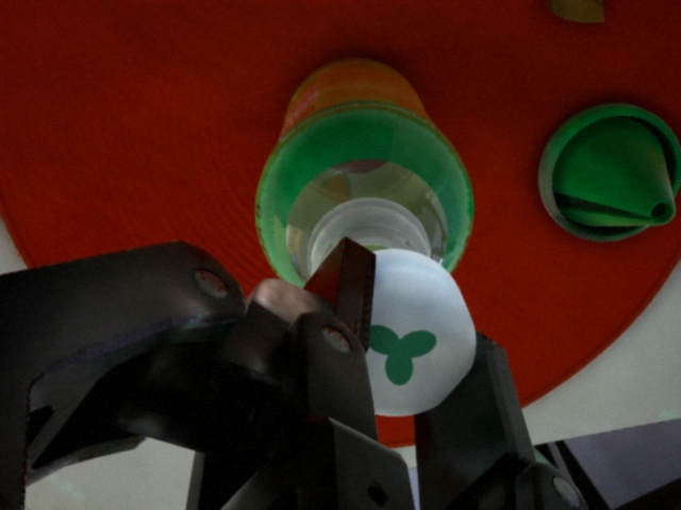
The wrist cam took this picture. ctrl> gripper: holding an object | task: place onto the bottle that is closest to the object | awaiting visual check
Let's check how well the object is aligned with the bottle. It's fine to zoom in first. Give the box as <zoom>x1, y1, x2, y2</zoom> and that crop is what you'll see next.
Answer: <zoom>220, 90, 510, 380</zoom>
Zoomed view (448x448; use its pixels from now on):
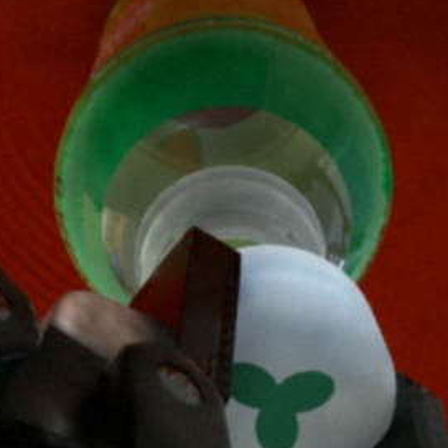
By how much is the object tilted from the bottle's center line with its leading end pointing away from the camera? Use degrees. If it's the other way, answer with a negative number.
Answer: 2
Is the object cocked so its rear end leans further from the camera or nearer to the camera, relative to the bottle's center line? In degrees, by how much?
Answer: 2 degrees nearer
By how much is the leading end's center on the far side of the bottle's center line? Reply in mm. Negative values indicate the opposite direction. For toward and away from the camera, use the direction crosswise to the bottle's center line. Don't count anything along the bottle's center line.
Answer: -2.1
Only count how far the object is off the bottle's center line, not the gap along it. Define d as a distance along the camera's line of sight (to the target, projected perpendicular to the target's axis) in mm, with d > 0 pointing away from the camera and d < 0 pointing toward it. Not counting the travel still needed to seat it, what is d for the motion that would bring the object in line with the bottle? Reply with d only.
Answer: 2.1
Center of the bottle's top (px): (235,302)
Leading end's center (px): (265,347)
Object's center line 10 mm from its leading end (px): (271,379)
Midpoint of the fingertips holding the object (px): (267,364)
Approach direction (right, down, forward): [0.00, -0.36, 0.93]
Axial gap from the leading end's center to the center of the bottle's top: 21.6 mm
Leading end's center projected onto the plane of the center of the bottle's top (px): (255,287)
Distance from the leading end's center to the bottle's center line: 4.0 mm
